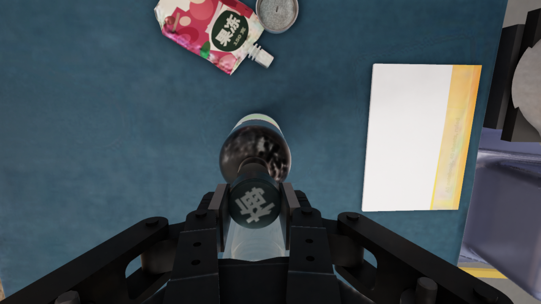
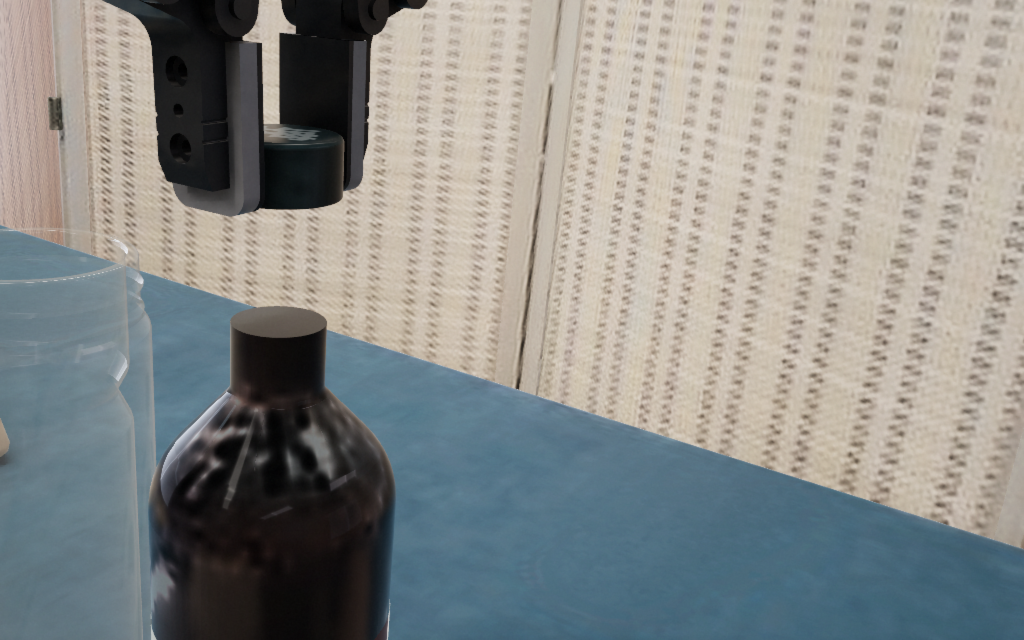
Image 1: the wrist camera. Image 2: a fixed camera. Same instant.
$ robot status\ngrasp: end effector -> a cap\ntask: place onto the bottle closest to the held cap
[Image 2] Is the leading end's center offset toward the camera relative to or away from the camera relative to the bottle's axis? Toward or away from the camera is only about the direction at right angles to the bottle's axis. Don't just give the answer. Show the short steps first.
Image 2: leading end at (280, 195), bottle at (279, 321)
Image 1: leading end at (254, 194), bottle at (253, 179)
Let g be the gap along the axis, d the offset away from image 2's camera, and s the offset to the right in image 2
s ≈ 0.0 mm
In image 2 it looks 30.5 mm out along the axis: 0.94 g + 0.34 d = 30.5
In image 1 it looks 1.6 mm across the axis (right is positive): -0.68 d - 0.74 s = 1.6
Solving: g = 33.3 mm, d = -2.4 mm
=> Toward
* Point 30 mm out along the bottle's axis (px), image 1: (252, 195)
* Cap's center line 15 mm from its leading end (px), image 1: (254, 205)
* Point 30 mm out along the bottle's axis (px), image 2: (280, 205)
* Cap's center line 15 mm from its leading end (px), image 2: (280, 132)
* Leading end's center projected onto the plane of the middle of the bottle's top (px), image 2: (278, 324)
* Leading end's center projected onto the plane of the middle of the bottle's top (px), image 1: (255, 177)
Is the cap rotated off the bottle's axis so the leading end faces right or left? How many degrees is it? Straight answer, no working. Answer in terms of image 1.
Left, 1°
